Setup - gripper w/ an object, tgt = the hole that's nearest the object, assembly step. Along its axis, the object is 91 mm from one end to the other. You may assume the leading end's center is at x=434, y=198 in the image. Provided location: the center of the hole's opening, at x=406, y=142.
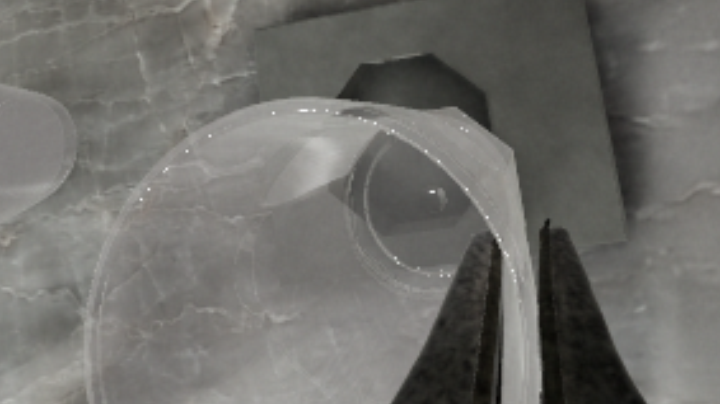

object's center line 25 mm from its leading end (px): x=413, y=220
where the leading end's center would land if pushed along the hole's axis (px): x=435, y=197
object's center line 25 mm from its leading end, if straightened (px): x=414, y=220

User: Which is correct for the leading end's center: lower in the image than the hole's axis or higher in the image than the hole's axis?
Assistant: lower

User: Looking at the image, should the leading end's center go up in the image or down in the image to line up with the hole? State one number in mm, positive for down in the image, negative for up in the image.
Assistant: -19.2

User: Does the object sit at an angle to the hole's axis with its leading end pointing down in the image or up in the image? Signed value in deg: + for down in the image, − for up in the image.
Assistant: 0
